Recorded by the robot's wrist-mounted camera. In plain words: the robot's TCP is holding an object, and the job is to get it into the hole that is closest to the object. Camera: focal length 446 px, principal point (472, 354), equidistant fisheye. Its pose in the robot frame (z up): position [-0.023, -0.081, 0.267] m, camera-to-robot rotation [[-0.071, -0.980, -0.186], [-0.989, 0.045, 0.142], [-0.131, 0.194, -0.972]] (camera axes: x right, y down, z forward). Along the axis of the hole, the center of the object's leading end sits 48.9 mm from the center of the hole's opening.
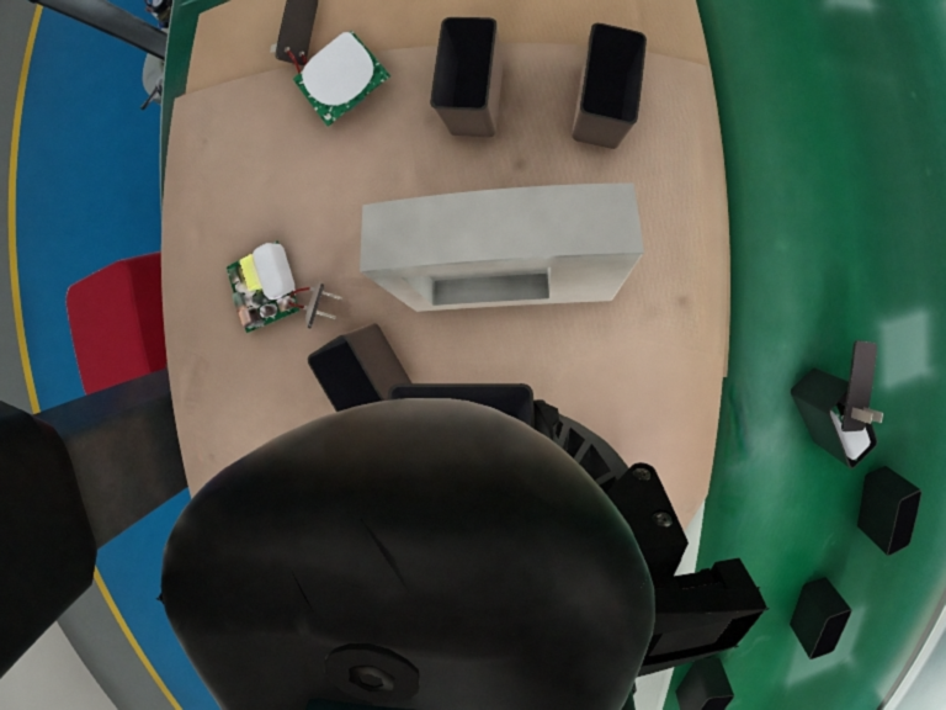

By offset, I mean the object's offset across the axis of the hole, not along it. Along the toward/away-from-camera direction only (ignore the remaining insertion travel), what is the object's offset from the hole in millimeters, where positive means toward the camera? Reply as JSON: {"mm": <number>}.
{"mm": 5}
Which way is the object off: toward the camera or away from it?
Toward the camera, 5 mm.
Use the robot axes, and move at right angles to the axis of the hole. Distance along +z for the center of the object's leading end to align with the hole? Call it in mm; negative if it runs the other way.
-6
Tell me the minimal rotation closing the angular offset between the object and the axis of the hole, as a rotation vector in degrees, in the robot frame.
[0, -12, 0]
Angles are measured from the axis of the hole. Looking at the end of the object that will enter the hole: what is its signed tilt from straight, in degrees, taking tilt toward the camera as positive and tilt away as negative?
-12°
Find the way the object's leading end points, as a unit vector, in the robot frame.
[0.87, 0.00, -0.49]
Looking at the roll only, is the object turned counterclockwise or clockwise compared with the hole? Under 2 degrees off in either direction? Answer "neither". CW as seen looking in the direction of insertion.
Clockwise
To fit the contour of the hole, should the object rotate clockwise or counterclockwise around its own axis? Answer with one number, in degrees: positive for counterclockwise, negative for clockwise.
9
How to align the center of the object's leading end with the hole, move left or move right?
Right
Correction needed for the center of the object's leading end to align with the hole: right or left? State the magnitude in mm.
Right, 11 mm
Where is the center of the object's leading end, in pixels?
(462, 398)
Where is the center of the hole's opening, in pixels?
(483, 288)
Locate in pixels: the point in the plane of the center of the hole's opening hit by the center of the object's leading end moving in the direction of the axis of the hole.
(459, 286)
